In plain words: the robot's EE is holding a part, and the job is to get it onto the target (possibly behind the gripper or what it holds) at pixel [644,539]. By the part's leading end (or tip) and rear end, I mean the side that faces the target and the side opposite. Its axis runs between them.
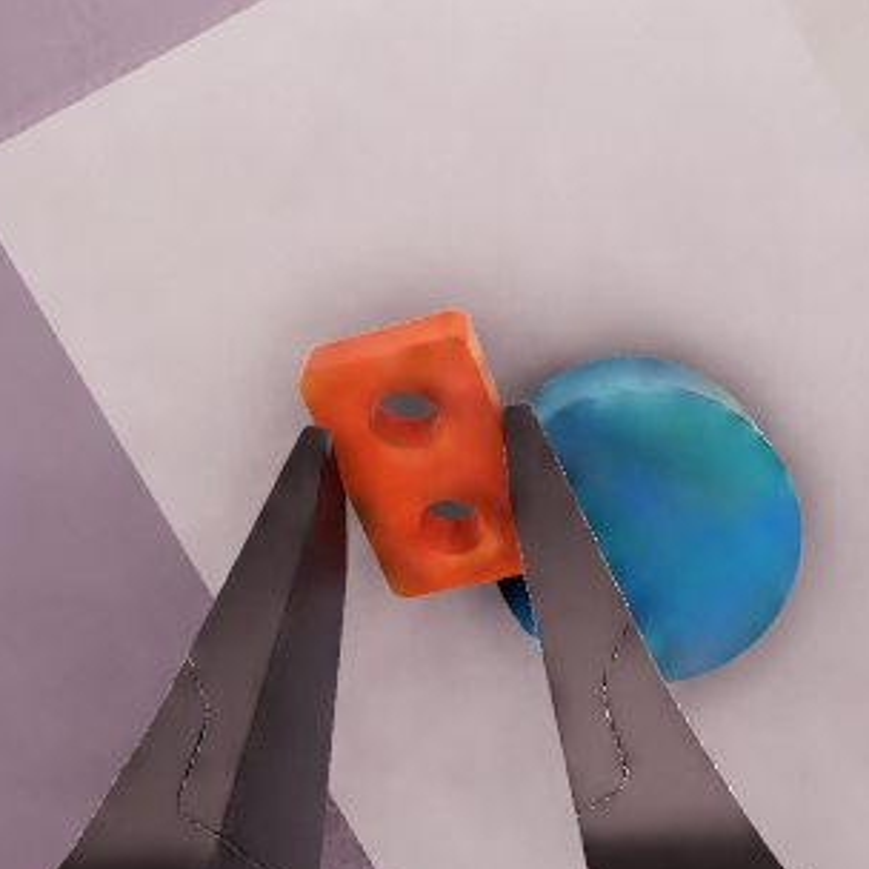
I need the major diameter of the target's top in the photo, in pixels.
316 px
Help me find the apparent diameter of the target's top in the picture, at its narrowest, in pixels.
299 px
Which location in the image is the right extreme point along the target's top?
[803, 518]
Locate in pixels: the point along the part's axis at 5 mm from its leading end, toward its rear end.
[428, 465]
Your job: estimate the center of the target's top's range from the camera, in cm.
17.3 cm
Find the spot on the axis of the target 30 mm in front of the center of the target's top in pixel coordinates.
[688, 666]
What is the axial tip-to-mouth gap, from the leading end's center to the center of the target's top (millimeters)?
9.7 mm
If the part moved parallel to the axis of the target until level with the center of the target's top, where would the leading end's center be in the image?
[432, 415]
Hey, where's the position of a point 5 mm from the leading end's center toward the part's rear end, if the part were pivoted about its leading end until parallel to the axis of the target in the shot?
[429, 458]
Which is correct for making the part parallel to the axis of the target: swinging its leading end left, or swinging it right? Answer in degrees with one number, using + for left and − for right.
4
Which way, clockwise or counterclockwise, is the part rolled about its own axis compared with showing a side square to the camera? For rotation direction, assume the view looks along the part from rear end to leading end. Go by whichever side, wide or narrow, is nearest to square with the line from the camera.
Counterclockwise
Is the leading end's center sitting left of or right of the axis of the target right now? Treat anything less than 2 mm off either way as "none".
Left
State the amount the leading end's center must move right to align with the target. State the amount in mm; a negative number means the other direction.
31.4
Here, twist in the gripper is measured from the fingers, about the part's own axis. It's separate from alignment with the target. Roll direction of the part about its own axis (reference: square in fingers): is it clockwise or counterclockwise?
Counterclockwise
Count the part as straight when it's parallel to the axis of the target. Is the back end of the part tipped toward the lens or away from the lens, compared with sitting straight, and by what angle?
Away from the lens, 14°
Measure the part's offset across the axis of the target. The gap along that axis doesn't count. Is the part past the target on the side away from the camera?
No
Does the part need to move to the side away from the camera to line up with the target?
Yes
